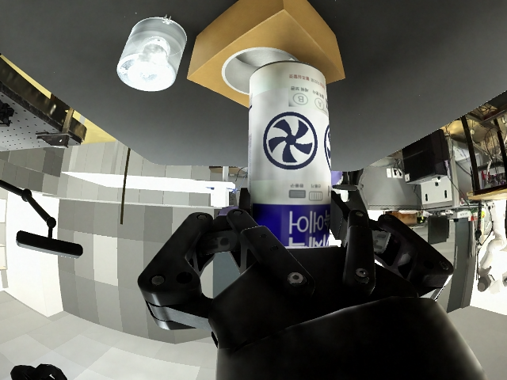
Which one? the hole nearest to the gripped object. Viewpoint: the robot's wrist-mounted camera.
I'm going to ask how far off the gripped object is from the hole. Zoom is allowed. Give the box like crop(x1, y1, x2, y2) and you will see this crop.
crop(120, 0, 420, 300)
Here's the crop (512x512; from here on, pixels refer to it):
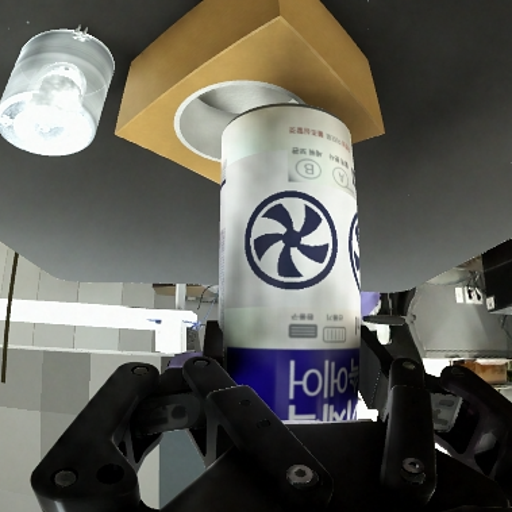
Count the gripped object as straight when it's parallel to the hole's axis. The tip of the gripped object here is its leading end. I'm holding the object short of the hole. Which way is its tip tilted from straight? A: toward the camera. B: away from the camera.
A
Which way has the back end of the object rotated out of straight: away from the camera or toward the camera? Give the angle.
Away from the camera, 7°
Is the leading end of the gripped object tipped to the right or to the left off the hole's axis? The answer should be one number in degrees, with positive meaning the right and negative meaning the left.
0
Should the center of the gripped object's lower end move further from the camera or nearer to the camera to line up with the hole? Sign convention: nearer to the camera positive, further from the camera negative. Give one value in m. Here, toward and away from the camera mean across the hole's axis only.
-0.0014
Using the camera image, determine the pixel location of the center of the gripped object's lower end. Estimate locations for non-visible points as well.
(286, 136)
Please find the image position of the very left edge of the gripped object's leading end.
(224, 136)
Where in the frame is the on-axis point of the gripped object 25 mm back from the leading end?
(287, 183)
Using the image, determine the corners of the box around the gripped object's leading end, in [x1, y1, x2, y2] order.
[224, 102, 348, 161]
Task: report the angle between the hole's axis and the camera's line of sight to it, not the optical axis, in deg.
52
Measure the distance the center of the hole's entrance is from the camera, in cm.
19.0 cm
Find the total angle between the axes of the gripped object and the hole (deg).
7
